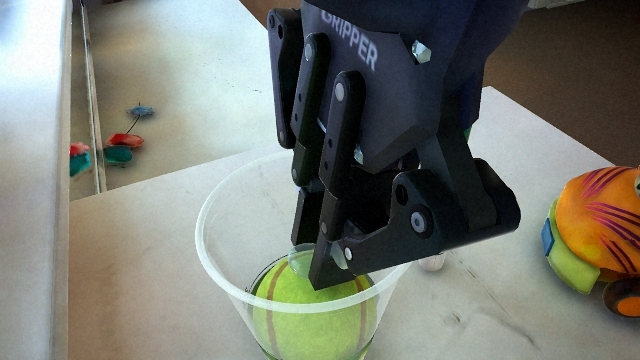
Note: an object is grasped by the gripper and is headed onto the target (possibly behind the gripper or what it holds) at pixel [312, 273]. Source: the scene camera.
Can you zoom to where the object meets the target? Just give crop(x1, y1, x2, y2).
crop(240, 210, 340, 310)
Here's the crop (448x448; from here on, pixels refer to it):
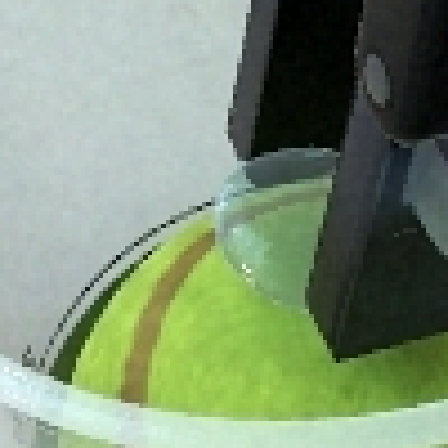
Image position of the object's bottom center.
[305, 245]
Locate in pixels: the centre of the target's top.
[323, 284]
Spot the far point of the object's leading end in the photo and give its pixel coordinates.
[300, 173]
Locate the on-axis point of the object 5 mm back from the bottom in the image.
[316, 214]
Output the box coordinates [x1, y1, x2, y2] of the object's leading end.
[212, 173, 396, 322]
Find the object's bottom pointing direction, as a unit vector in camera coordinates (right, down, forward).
[-0.25, 0.75, 0.61]
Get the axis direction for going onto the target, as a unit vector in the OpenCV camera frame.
[0.03, 0.77, 0.64]
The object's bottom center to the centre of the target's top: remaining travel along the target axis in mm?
6 mm
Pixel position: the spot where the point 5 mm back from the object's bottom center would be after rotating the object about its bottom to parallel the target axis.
[303, 213]
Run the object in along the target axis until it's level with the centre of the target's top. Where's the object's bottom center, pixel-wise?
[308, 283]
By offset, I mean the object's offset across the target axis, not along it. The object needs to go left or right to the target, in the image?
Right
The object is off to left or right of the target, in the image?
Left
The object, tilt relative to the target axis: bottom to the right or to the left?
left
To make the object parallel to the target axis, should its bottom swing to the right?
yes
